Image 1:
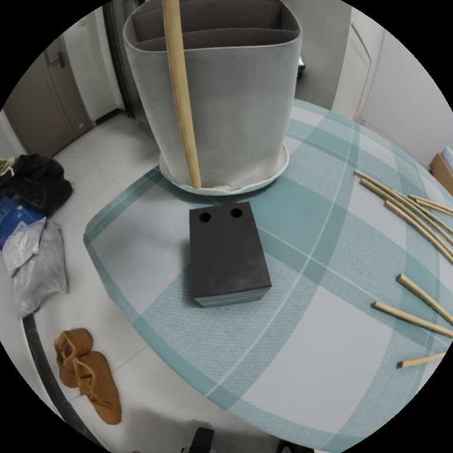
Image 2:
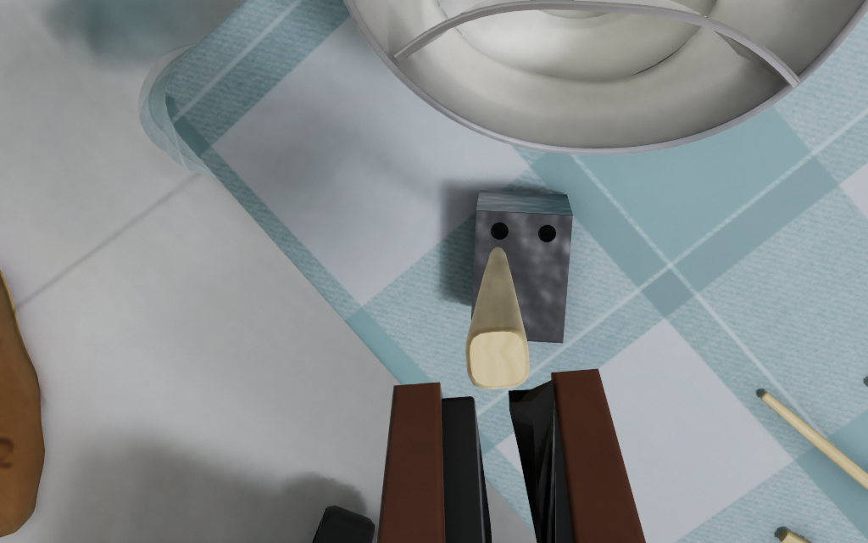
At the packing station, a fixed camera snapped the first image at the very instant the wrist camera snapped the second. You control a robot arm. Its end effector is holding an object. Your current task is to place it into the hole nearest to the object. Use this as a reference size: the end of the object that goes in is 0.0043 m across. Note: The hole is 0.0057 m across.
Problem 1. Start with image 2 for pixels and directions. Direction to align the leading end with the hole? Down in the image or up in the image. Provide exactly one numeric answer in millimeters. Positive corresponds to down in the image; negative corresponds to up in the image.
-1.5

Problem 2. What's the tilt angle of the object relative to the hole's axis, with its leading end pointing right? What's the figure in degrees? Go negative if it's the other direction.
-0.4

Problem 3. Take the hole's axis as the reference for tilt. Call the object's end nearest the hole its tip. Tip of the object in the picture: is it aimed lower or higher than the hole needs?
lower

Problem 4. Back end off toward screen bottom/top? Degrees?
Toward screen top, 12.5°
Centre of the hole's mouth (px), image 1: (204, 217)
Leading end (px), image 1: (197, 187)
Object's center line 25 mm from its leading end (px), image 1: (185, 121)
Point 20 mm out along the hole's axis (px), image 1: (197, 186)
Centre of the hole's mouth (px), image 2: (499, 231)
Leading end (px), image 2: (497, 252)
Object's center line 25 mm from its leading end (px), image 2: (497, 256)
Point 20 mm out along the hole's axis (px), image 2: (498, 246)
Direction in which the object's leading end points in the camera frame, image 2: [0.07, -0.06, 1.00]
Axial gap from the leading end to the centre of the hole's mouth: 20.9 mm
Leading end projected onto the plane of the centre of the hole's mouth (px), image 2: (498, 235)
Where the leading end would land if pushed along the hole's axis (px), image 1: (204, 220)
